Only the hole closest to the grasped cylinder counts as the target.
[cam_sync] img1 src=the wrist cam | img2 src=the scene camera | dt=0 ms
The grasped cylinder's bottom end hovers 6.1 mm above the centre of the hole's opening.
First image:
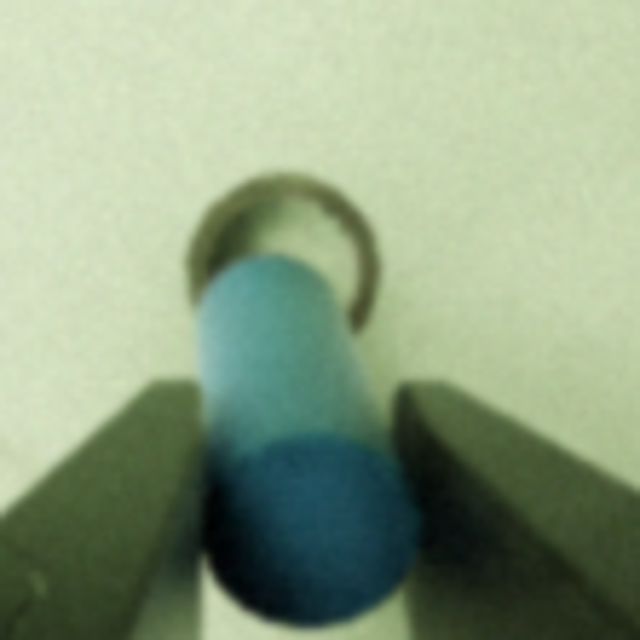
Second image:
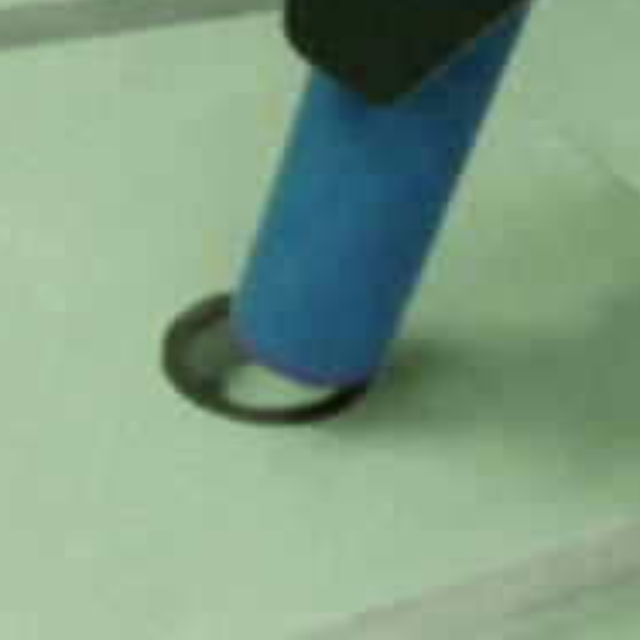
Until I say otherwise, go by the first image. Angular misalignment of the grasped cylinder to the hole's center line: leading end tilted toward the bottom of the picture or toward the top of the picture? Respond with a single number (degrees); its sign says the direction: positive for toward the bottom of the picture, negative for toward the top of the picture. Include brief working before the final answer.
Leading end at x=268, y=323
30 mm back along its center line: x=290, y=430
If it were straight, that would be at x=282, y=350
The difference has a component of 81.3 px toward the bottom of the picture
At about 11.54 px/mm, that's 81.3 / 11.54 = 7.0 mm
Its rear end leans asin(7.0 / 30) = 13° that way, so its leading end points toward the top of the picture
=> -13
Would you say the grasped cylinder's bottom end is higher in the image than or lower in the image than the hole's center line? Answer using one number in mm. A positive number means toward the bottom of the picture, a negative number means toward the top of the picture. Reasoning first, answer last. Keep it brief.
Leading end at x=268, y=323, hole at x=282, y=274
Gap along the axis ≈ 6.1 mm
Pushed straight in, it lands at x=266, y=319
Its miss has a component of 45.9 px toward the bottom of the picture
Scale that way ≈ 8.86 px/mm
Offset = 45.9 / 8.86 = 5.2 mm
=> 5.2
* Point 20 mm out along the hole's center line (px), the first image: x=292, y=281
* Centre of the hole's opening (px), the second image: x=270, y=353
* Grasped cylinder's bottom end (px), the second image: x=308, y=330
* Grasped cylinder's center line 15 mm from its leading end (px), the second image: x=351, y=212
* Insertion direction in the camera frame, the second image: [-0.06, 0.92, 0.40]
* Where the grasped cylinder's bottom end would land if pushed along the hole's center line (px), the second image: x=305, y=381
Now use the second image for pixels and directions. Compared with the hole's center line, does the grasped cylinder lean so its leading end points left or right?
Left
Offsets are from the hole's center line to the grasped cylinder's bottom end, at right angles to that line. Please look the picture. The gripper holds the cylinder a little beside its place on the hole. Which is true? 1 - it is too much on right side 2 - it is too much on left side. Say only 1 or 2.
1
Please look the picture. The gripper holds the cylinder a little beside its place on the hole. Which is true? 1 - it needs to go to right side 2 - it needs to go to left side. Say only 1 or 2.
2
